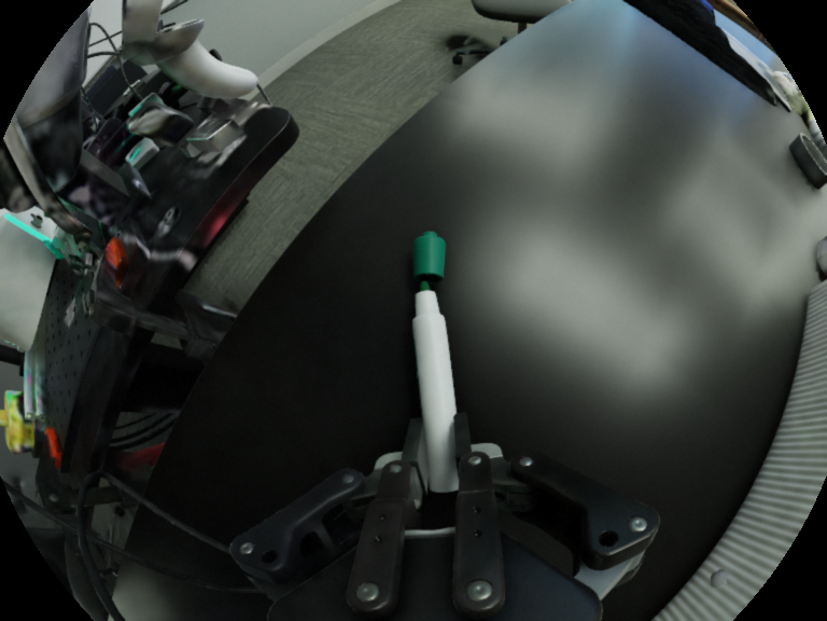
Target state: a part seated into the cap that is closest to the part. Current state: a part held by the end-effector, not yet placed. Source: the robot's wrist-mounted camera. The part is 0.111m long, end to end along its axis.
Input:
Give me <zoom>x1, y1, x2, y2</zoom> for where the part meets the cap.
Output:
<zoom>370, 250, 480, 360</zoom>
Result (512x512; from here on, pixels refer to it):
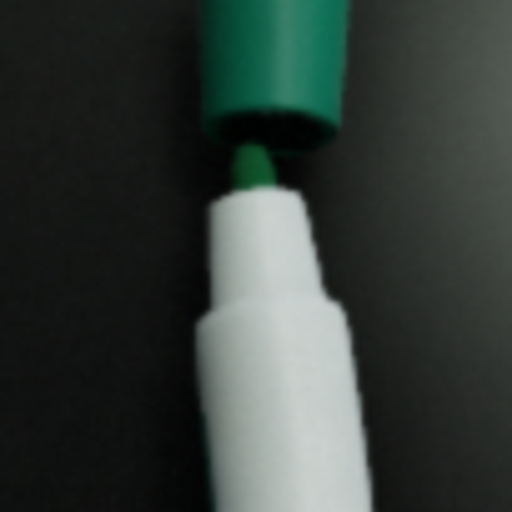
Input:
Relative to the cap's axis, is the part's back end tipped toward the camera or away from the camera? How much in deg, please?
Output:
toward, 2 degrees
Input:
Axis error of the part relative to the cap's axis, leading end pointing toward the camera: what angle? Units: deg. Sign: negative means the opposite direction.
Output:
-2
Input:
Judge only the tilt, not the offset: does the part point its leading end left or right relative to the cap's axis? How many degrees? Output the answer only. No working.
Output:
left, 9 degrees
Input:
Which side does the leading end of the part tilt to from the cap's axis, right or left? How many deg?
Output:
left, 9 degrees
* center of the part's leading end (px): (249, 148)
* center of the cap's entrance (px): (270, 133)
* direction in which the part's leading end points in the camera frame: [-0.10, -0.95, 0.28]
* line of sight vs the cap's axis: 69 degrees
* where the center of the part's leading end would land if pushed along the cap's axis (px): (250, 128)
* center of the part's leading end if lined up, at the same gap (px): (269, 153)
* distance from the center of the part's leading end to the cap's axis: 3 mm
